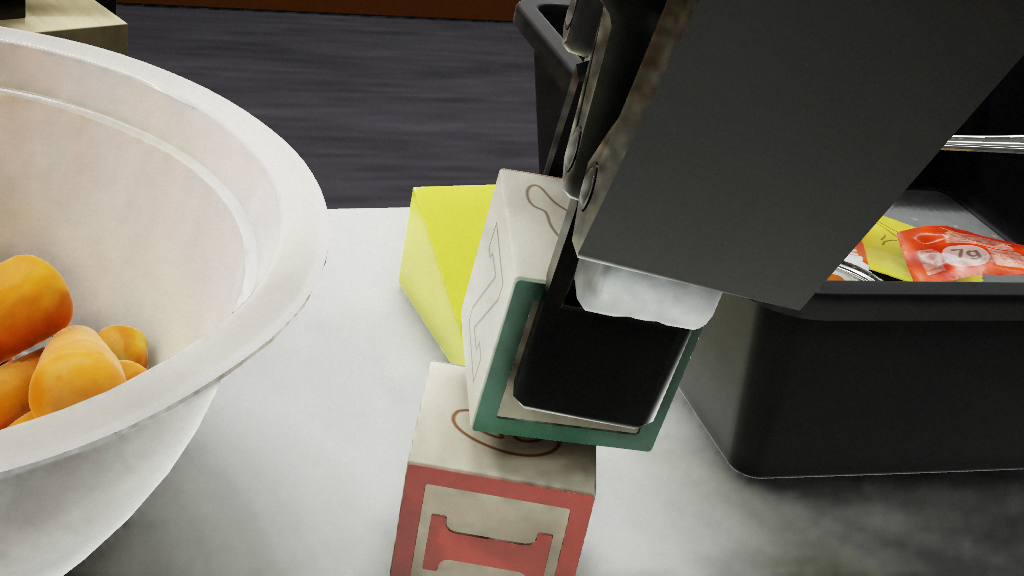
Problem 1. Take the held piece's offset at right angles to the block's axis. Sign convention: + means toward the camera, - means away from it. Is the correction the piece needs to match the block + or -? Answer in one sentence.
The correction is +.

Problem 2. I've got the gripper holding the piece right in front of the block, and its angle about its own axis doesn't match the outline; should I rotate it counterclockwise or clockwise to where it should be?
Rotate it 10° clockwise.

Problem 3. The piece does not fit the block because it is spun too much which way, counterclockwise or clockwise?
counterclockwise

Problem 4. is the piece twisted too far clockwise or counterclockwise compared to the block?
counterclockwise

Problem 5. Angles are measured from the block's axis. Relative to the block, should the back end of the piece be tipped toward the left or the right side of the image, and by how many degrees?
Toward the left side, 5 degrees

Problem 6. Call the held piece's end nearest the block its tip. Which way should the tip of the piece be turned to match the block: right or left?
Right

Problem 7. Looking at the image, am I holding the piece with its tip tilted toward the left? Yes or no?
Yes

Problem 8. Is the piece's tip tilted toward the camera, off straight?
No.

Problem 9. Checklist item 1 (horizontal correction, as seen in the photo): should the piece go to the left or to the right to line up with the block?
Left

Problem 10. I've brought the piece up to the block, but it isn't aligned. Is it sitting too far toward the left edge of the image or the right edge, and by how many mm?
The right edge, 5.4 mm

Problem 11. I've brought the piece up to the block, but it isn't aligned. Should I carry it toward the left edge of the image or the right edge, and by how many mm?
The left edge, 5.4 mm
